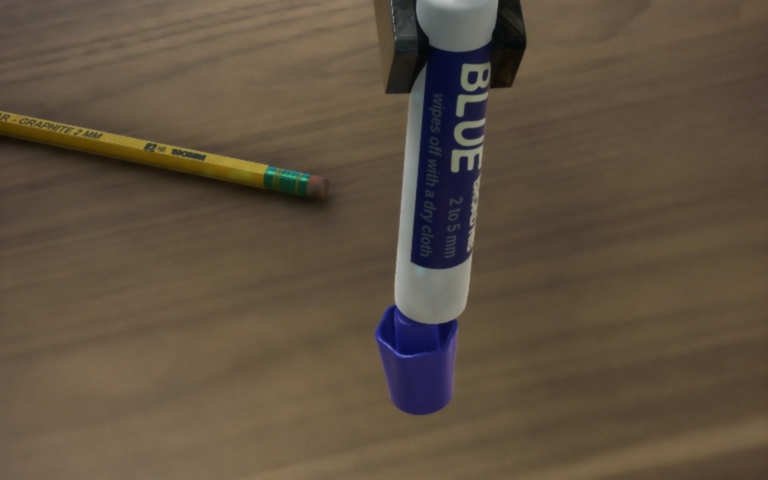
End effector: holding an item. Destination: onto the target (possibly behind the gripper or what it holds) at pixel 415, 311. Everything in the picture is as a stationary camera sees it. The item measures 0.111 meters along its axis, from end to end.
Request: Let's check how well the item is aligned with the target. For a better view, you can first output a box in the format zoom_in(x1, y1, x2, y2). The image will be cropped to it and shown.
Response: zoom_in(350, 180, 530, 360)
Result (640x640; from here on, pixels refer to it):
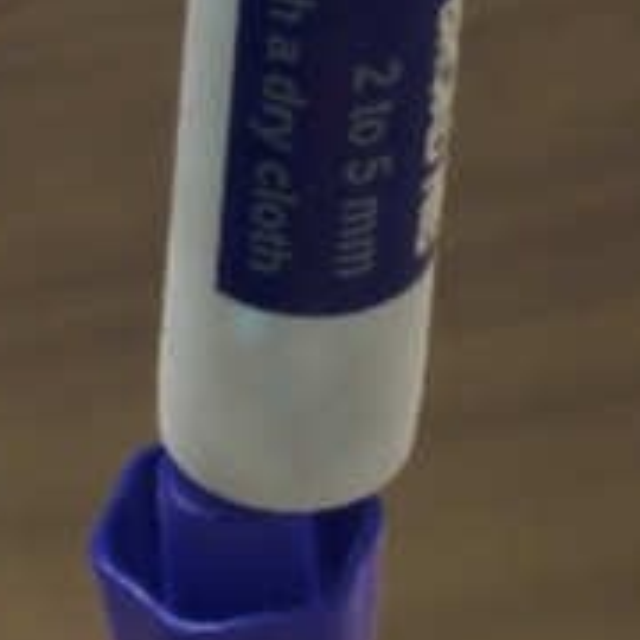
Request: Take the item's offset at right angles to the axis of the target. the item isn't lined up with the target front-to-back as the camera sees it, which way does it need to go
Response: forward, toward the camera
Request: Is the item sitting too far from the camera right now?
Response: Yes
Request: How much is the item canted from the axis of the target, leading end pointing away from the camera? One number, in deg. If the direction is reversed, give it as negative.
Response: -4
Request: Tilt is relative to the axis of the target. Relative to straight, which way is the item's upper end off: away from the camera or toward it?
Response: Its upper end is off away from the camera.
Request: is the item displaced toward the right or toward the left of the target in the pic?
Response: toward the right
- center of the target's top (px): (231, 467)
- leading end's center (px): (286, 425)
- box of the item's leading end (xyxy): [158, 340, 414, 513]
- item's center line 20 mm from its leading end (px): (306, 199)
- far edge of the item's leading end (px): (278, 339)
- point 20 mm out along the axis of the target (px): (215, 256)
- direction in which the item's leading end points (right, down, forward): [-0.05, 0.75, 0.66]
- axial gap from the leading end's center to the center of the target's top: 2.2 mm
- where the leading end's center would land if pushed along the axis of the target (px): (287, 448)
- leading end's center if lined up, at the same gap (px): (229, 444)
